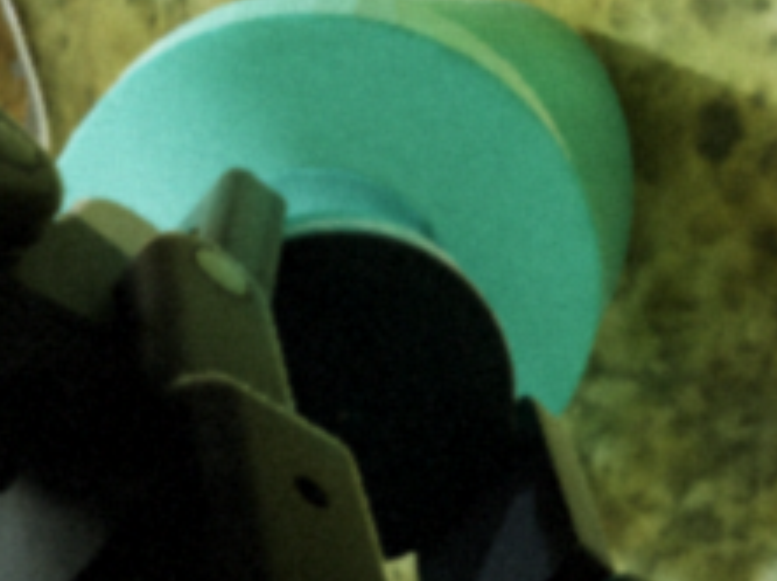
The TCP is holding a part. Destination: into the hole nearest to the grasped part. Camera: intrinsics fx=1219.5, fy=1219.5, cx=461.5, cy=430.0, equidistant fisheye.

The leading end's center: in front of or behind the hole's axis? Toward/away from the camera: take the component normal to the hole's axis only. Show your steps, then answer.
Leading end at [329, 374], hole at [312, 301]
Gap along the axis ≈ 35.1 mm
Pushed straight in, it lands at [340, 264]
Its miss has a component of 39.8 px toward the viewer
Scale that way ≈ 6.2 px/mm
Offset = 39.8 / 6.2 = 6.4 mm
Final answer: in front
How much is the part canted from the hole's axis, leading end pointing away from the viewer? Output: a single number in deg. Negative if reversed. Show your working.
Leading end at [329, 374]
10 mm back along its center line: [338, 401]
If it were straight, that would be at [325, 415]
The difference has a component of 14.0 px toward the viewer
At about 7.68 px/mm, that's 14.0 / 7.68 = 1.8 mm
Its back end leans asin(1.8 / 10) = 10° that way, so its leading end points away from the viewer
Final answer: 10
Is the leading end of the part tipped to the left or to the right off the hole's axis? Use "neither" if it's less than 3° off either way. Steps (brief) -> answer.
Leading end at [329, 374]
10 mm back along its center line: [338, 401]
If it were straight, that would be at [325, 415]
The difference has a component of 11.1 px to the right
At about 8.78 px/mm, that's 11.1 / 8.78 = 1.3 mm
Its back end leans asin(1.3 / 10) = 7° that way, so its leading end points to the left
Final answer: left
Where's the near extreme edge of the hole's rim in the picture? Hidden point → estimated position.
[329, 168]
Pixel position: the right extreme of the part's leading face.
[490, 387]
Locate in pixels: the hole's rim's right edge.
[451, 318]
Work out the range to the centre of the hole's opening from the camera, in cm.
18.2 cm
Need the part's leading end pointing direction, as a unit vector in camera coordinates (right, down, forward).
[-0.20, -0.35, 0.92]
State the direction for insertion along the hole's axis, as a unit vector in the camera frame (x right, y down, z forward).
[-0.05, -0.50, 0.86]
